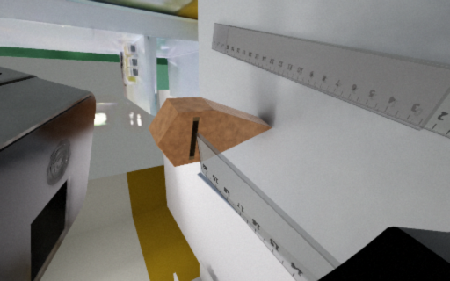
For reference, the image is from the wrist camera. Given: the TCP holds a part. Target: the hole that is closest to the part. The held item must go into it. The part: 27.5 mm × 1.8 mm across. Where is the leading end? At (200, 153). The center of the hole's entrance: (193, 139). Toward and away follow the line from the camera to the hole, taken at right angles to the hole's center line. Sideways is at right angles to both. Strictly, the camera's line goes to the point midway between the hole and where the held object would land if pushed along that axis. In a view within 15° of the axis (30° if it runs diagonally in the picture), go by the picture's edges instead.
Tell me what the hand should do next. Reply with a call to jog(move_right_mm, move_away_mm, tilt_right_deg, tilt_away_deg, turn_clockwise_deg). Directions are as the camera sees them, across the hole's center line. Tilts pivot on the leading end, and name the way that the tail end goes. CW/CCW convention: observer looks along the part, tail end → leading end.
jog(1.7, 15.6, -6, -1, 14)
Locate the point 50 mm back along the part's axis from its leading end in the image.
(267, 224)
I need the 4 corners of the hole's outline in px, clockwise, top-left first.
(193, 121), (198, 120), (194, 155), (189, 156)
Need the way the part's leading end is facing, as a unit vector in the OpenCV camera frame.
[-0.58, -0.48, 0.66]
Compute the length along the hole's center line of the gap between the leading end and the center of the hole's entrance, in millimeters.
30.0 mm
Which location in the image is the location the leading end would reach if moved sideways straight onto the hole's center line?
(213, 166)
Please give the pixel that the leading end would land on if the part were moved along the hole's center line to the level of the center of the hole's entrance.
(180, 126)
